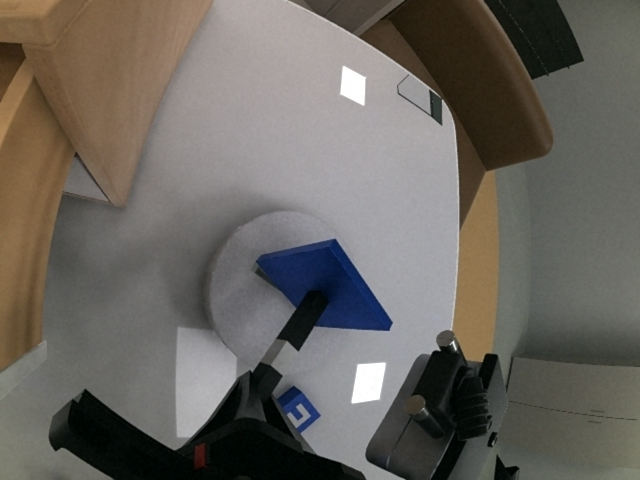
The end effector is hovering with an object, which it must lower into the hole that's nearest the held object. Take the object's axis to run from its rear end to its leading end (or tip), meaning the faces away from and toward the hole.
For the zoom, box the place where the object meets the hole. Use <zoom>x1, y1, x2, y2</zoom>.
<zoom>210, 170, 400, 360</zoom>
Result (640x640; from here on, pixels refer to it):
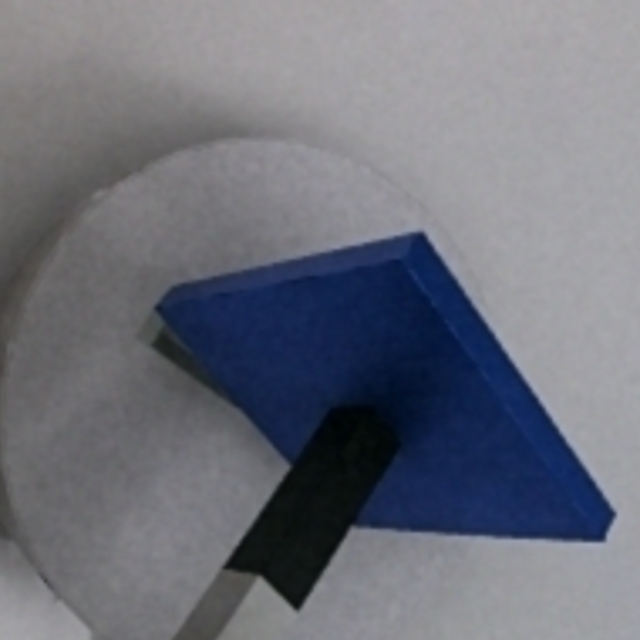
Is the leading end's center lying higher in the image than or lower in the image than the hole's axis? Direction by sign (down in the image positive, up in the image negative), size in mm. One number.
-0.1
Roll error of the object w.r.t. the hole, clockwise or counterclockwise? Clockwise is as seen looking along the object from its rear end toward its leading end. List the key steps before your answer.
Across its leading end, its midline runs from [254, 426] to [271, 403]
Matched to the hole, that would run from [256, 428] to [269, 401]
So it's rolled about 11° clockwise
Answer: clockwise
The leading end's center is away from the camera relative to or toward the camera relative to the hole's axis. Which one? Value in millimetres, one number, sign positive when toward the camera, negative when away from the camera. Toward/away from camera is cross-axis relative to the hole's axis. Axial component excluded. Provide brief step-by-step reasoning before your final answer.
Leading end at [263, 414], hole at [284, 418]
Gap along the axis ≈ 6.9 mm
Pushed straight in, it lands at [251, 412]
Its miss has a component of 33.3 px toward the camera
Scale that way ≈ 3.71 px/mm
Offset = 33.3 / 3.71 = 9.0 mm
Answer: +9.0
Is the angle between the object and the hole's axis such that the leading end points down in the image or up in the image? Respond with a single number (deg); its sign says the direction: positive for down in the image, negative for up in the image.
+7
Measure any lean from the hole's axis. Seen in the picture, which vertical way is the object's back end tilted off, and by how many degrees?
Up, 7°
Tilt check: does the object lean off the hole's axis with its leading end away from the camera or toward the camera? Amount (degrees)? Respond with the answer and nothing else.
12° toward
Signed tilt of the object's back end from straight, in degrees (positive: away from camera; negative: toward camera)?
+12°
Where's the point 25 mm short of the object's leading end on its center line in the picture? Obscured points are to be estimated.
[334, 412]
